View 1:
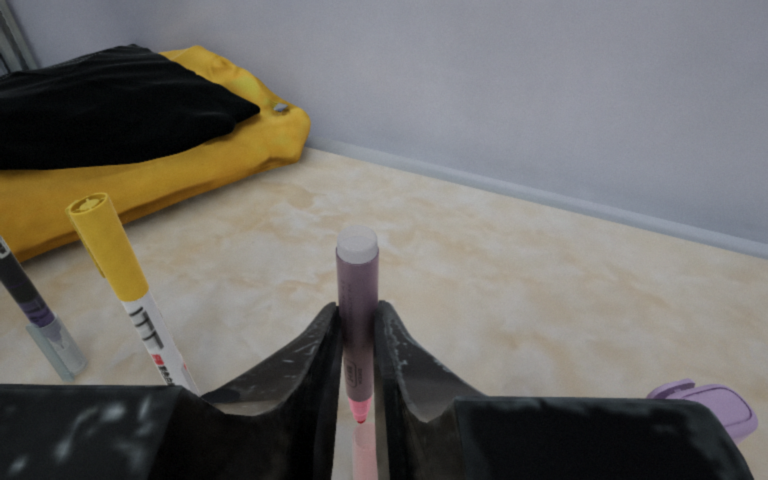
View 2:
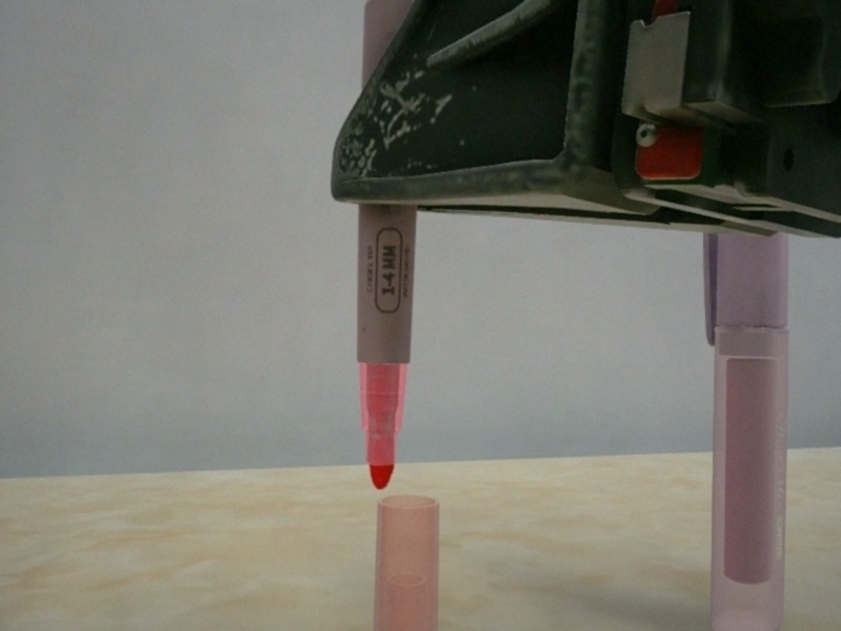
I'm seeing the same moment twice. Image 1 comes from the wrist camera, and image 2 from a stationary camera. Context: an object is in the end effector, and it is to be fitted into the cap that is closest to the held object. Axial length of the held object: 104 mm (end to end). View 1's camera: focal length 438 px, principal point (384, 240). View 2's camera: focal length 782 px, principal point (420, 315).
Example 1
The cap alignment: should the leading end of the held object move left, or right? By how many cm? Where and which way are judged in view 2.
Right, 0.59 cm
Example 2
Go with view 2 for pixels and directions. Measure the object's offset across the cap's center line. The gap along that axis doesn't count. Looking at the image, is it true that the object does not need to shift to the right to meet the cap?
No
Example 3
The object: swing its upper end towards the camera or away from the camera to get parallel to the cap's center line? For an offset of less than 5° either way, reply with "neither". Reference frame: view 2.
neither
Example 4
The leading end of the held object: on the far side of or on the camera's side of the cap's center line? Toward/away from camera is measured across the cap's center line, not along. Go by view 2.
Far side
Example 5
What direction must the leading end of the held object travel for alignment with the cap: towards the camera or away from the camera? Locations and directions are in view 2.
Towards
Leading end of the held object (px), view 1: (360, 421)
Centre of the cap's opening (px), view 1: (367, 435)
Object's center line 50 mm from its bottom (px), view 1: (359, 353)
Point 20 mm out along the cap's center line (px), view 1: (367, 412)
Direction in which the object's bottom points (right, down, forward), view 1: [-0.03, 0.75, 0.66]
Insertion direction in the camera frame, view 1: [-0.03, 0.76, 0.65]
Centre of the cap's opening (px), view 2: (408, 501)
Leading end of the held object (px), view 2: (380, 489)
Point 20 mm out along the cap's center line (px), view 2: (410, 402)
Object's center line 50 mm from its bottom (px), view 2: (386, 247)
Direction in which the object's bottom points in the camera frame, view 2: [-0.03, 1.00, -0.01]
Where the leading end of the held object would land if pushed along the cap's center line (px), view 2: (379, 498)
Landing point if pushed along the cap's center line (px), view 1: (360, 423)
